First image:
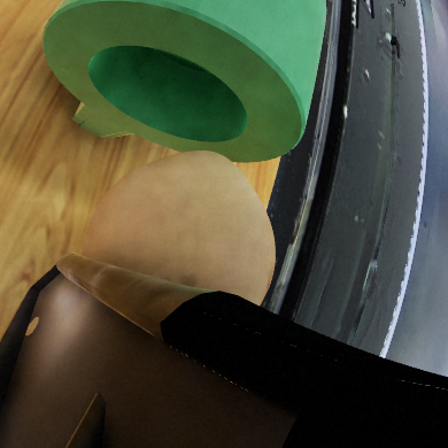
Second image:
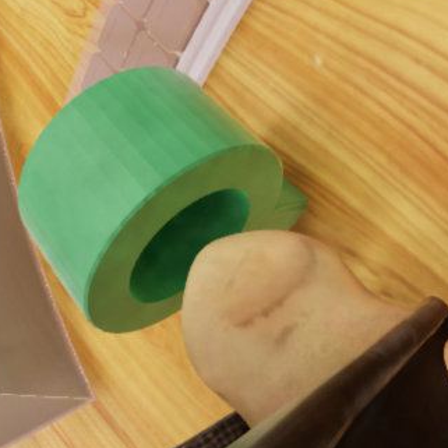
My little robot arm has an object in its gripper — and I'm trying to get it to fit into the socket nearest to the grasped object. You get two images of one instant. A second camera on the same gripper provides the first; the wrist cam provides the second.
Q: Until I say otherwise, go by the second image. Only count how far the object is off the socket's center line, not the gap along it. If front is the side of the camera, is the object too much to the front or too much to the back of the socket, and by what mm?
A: Too much to the front, 12.8 mm.

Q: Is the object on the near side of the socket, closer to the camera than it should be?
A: Yes

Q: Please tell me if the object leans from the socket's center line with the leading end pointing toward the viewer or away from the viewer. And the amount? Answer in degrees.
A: 0°

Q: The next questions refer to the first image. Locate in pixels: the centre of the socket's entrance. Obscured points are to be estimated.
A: (165, 100)

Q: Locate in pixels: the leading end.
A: (216, 155)

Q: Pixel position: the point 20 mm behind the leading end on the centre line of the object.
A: (176, 261)

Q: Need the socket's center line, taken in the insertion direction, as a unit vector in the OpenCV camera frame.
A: [0.36, -0.92, 0.16]

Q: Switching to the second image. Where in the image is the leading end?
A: (204, 251)

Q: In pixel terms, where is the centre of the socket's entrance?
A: (192, 248)

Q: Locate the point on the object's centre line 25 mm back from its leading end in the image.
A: (301, 349)

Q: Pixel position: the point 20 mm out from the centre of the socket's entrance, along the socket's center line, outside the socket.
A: (254, 316)

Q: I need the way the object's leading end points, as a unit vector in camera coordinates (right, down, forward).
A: [-0.71, -0.67, 0.22]

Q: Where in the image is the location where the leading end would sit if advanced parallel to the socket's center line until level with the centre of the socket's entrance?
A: (179, 223)

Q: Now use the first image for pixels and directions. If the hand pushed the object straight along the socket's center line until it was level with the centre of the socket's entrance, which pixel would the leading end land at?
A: (229, 118)

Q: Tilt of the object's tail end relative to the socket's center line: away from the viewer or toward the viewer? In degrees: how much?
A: Away, 1°

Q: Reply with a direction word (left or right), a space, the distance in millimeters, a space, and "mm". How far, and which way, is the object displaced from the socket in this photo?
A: right 12.5 mm

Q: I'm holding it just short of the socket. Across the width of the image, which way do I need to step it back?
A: To the left.
